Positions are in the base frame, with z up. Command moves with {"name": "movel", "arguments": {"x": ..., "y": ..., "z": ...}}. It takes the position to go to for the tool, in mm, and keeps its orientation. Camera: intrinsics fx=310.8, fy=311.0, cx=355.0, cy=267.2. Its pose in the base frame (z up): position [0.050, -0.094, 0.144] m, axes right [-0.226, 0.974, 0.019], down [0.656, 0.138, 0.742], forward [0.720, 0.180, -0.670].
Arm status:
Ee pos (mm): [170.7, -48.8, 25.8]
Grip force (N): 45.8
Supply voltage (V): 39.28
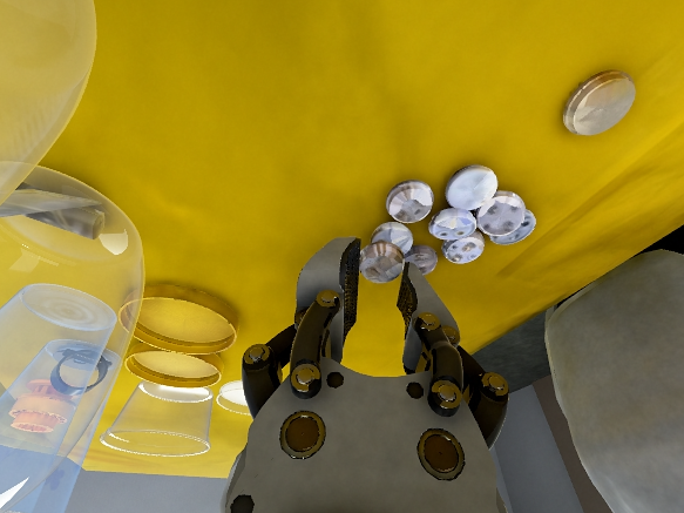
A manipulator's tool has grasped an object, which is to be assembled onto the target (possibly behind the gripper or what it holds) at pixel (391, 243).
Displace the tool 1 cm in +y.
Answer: {"name": "movel", "arguments": {"x": 170.7, "y": -38.8, "z": 25.8}}
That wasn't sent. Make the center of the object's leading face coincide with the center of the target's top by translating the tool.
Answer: {"name": "movel", "arguments": {"x": 173.4, "y": -39.7, "z": 7.8}}
